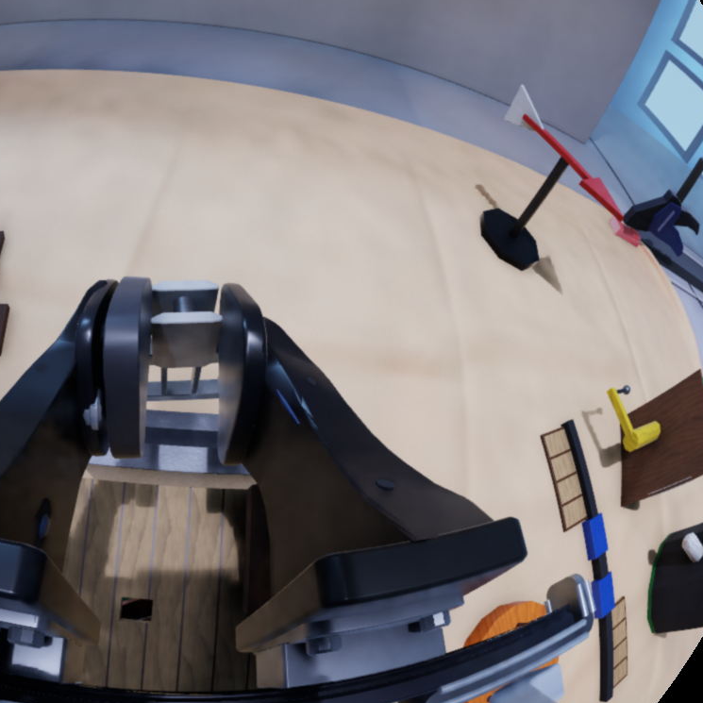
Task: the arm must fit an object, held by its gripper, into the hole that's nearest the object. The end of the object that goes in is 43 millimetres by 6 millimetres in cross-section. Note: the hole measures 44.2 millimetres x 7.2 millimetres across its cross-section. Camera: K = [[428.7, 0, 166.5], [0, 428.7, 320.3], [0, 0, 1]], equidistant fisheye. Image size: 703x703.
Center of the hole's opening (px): (173, 437)
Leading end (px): (178, 396)
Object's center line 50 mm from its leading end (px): (183, 332)
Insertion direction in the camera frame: [0.00, 0.52, 0.85]
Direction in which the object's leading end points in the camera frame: [-0.01, 0.52, 0.85]
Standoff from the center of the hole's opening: 14.1 mm
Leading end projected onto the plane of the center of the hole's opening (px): (177, 408)
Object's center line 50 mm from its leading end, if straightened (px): (182, 331)

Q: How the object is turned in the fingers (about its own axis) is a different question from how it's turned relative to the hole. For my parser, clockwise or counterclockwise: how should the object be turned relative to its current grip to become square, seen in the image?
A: clockwise

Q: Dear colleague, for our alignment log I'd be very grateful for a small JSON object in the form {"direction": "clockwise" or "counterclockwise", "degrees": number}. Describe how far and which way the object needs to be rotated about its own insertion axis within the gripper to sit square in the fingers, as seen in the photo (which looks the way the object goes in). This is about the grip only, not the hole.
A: {"direction": "clockwise", "degrees": 5}

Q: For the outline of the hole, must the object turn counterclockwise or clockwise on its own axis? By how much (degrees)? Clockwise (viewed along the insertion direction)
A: Clockwise, 6°

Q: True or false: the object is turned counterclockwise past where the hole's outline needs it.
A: True

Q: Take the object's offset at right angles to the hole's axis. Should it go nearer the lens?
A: Yes

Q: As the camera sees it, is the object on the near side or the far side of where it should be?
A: the far side

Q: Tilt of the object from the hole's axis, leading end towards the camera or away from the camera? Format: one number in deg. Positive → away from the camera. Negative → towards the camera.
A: 0
